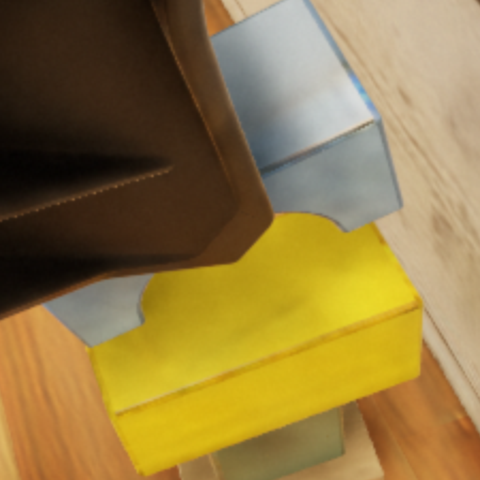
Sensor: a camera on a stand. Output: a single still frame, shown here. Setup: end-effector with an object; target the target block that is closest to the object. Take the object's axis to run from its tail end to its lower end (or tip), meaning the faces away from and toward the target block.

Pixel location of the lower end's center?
(213, 216)
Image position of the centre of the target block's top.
(235, 297)
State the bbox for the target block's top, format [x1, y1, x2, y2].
[65, 182, 428, 422]
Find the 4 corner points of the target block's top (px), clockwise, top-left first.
(65, 292), (353, 182), (428, 303), (108, 422)
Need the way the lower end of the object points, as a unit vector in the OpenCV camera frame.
[0.42, 0.46, 0.78]
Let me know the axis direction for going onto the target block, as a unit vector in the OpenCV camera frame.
[0.27, 0.58, 0.77]
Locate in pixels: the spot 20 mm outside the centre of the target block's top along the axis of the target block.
(222, 238)
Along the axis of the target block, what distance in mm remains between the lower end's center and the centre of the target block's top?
12.7 mm
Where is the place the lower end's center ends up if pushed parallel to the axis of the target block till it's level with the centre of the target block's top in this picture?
(221, 254)
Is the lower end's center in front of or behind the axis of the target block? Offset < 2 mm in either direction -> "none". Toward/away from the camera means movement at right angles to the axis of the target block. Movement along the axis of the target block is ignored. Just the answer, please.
Behind
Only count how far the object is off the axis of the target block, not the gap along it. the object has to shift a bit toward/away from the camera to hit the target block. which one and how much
toward, 10.1 mm
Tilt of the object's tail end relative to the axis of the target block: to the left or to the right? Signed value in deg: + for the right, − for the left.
-9
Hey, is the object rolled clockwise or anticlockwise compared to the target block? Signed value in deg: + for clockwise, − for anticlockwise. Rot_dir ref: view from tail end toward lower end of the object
2
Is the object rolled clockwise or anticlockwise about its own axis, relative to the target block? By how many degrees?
Clockwise, 2°
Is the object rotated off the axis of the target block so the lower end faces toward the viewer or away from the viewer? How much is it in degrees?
Away, 5°
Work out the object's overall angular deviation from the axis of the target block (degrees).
11°
